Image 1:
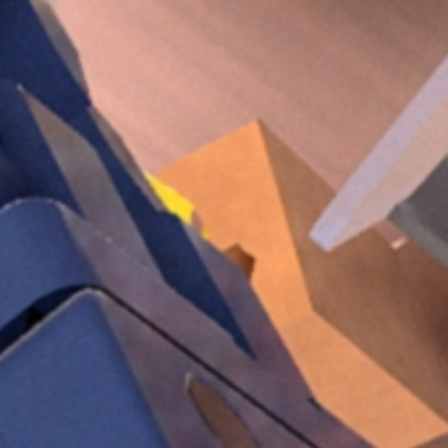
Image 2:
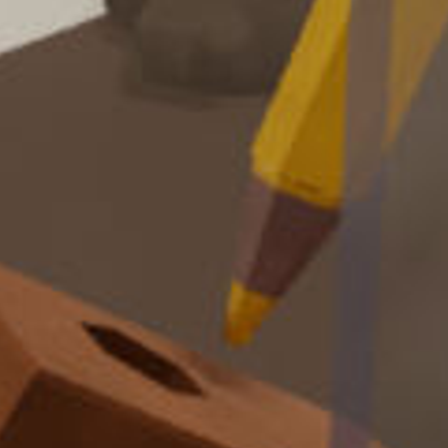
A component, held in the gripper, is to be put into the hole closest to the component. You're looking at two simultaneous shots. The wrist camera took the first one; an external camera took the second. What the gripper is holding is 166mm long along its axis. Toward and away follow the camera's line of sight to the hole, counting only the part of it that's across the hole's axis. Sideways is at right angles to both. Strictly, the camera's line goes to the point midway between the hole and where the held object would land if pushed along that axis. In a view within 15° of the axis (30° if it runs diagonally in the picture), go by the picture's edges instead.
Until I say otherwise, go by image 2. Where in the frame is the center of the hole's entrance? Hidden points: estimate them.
[143, 359]
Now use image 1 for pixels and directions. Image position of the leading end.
[205, 236]
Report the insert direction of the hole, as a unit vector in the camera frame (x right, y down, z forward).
[0.53, 0.40, 0.75]
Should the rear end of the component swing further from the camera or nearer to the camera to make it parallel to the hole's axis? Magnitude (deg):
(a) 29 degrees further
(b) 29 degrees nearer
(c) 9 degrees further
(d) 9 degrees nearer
c
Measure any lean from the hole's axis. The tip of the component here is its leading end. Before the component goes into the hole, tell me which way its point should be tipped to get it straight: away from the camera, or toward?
Toward
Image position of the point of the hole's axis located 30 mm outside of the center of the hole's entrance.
[132, 191]
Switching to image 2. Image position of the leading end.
[232, 342]
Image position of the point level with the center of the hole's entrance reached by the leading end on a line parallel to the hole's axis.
[207, 382]
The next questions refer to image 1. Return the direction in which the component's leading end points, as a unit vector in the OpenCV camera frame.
[0.48, 0.26, 0.84]
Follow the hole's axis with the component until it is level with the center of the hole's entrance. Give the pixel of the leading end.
[215, 244]
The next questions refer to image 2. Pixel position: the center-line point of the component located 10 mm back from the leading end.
[294, 203]
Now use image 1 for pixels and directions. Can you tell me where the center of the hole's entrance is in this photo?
[230, 271]
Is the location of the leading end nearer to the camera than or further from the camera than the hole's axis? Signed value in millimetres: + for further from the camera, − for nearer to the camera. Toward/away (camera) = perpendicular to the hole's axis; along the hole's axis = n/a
5.8
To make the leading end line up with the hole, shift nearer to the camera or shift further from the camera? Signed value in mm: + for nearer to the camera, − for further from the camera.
5.8
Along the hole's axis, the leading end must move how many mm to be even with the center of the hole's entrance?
3.1 mm
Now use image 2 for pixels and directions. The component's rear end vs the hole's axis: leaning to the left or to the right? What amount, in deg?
8 degrees left
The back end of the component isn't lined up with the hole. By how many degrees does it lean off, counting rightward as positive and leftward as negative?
-8°
